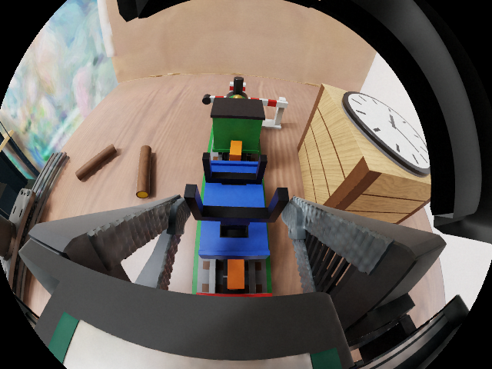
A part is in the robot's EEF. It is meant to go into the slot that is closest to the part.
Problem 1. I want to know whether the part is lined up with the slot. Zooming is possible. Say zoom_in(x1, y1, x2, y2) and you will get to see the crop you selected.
zoom_in(180, 160, 280, 260)
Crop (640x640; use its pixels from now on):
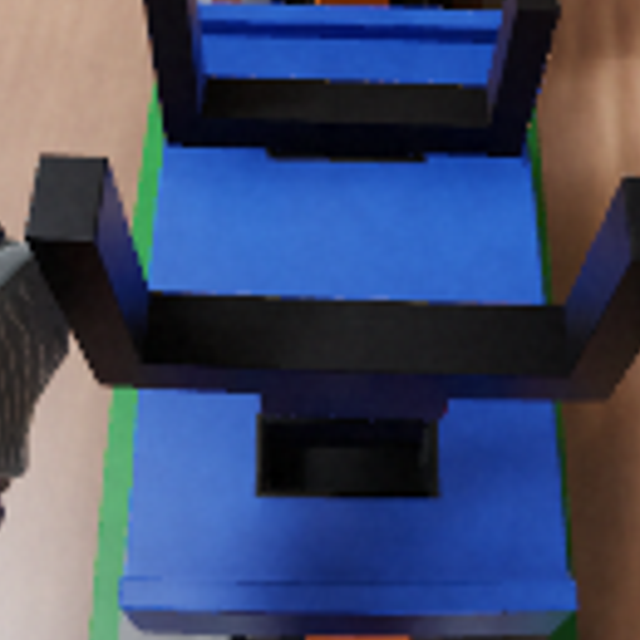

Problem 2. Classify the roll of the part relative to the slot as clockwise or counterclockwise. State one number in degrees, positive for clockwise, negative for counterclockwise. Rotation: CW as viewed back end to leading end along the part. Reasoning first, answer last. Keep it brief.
Across its leading end, its midline runs from (266, 388) to (438, 393)
Matched to the slot, that would run from (266, 390) to (438, 392)
So it's rolled about 1° clockwise
Answer: 1

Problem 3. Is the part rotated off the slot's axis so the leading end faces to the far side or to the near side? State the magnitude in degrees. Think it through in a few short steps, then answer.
If it were straight, the part would be seen about 23° from end-on
It's seen about 20° from end-on
Its back end leans 23 - 20 = 3° to the near side, so its leading end points to the far side
Answer: far side, 3°

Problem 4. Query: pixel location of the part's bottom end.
(352, 391)

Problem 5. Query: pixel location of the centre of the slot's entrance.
(347, 455)

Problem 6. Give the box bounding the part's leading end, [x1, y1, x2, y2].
[265, 358, 439, 424]

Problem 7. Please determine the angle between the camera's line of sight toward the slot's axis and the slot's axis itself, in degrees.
19°

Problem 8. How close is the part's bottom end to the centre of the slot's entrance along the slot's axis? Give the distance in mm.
22.2 mm

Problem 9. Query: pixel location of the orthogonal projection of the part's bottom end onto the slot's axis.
(353, 390)

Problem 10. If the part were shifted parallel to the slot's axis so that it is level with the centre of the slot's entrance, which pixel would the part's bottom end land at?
(346, 456)
